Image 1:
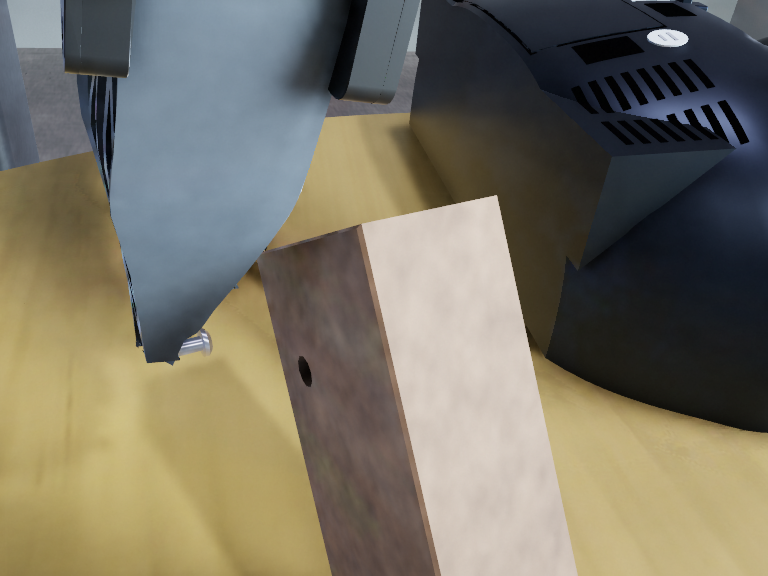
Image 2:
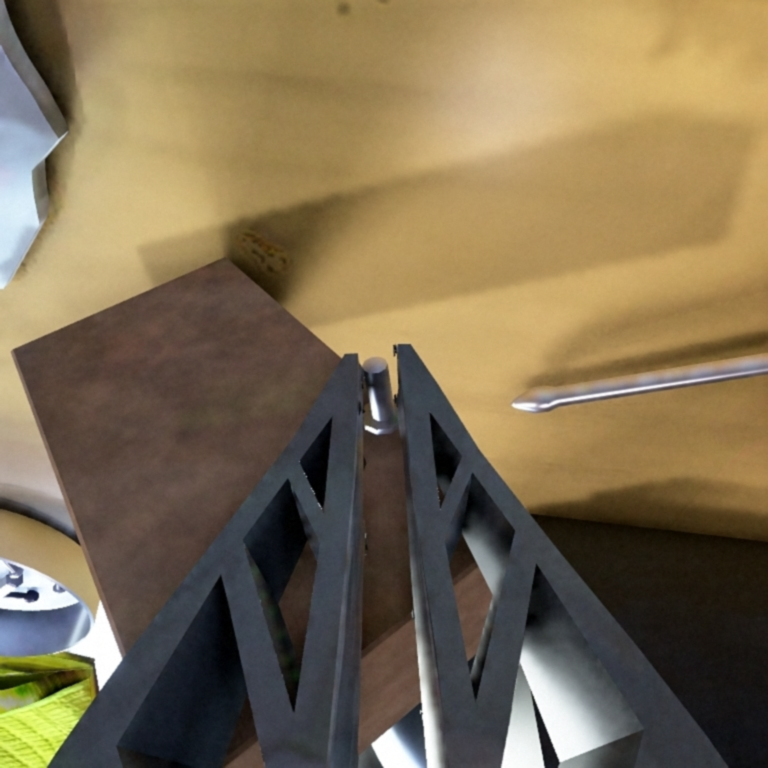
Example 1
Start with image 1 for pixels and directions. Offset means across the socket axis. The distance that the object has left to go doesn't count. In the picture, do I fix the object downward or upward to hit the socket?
Fix it downward in the picture.

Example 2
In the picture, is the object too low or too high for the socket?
It's too high in the picture.

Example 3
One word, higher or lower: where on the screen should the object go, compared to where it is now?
lower

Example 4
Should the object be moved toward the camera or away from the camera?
toward the camera

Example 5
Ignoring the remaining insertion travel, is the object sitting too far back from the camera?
Yes.

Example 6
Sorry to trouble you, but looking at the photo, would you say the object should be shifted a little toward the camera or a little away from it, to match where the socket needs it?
toward
